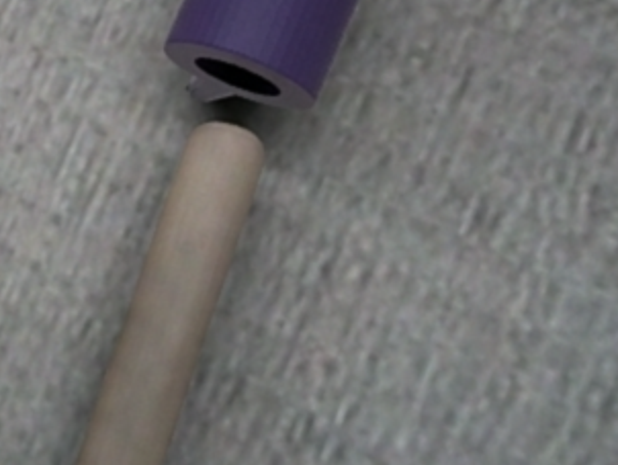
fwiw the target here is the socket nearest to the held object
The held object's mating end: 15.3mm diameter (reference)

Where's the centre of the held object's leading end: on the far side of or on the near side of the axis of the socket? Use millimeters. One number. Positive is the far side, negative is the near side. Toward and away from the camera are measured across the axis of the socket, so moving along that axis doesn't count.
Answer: 8.5

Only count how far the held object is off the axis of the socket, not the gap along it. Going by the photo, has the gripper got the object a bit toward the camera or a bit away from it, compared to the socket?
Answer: A bit away from the camera, 8.5 mm.
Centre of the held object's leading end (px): [232, 129]
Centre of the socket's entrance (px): [236, 77]
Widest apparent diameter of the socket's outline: 93 px
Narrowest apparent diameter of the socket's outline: 21 px
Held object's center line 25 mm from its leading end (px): [193, 253]
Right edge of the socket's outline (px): [280, 94]

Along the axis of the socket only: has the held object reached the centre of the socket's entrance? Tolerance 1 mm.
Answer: No
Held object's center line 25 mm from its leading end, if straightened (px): [181, 249]
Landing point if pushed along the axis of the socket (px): [248, 92]
